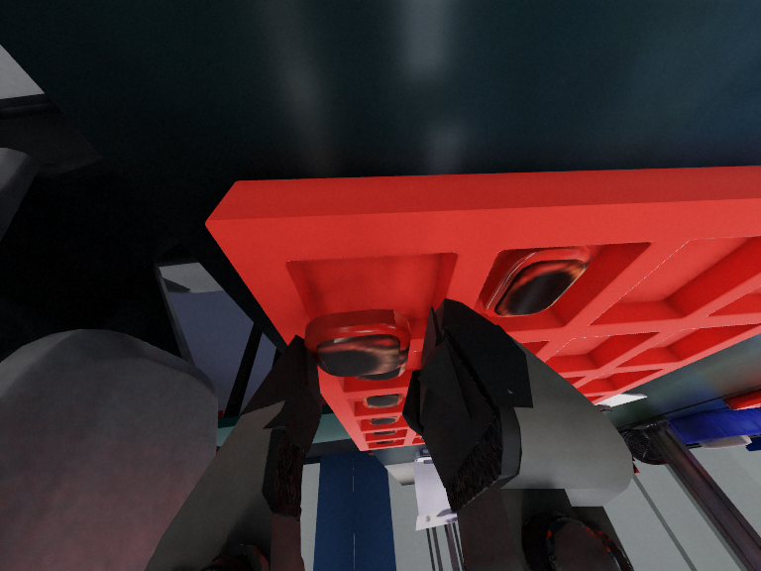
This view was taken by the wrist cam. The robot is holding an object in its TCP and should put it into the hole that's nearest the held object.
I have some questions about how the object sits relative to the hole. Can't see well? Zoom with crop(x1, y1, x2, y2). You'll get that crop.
crop(140, 120, 500, 480)
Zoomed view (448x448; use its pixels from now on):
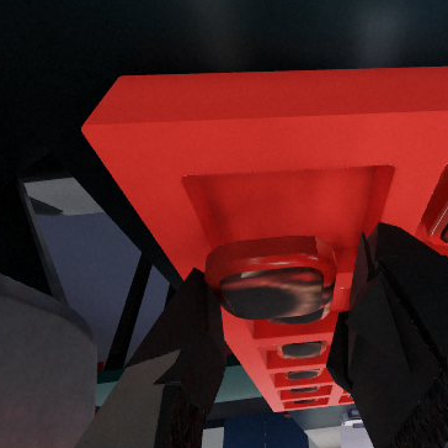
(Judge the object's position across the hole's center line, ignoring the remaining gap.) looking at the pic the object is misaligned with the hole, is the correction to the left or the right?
to the right
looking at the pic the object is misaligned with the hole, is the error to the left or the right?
to the left
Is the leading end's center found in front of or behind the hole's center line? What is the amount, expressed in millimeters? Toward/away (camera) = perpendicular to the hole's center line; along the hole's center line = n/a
3 mm behind
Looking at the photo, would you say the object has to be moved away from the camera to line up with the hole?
No
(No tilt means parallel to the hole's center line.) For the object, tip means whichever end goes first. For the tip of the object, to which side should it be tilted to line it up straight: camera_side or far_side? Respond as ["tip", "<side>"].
["tip", "far_side"]
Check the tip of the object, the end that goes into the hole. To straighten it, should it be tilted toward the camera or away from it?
Away from it
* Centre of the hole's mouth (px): [294, 235]
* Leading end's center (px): [274, 267]
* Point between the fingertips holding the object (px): [276, 276]
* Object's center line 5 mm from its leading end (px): [275, 283]
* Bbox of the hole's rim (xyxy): [178, 160, 400, 284]
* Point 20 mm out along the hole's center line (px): [301, 298]
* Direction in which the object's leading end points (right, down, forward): [-0.10, -0.79, 0.61]
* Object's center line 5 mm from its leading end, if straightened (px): [275, 283]
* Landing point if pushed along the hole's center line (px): [273, 242]
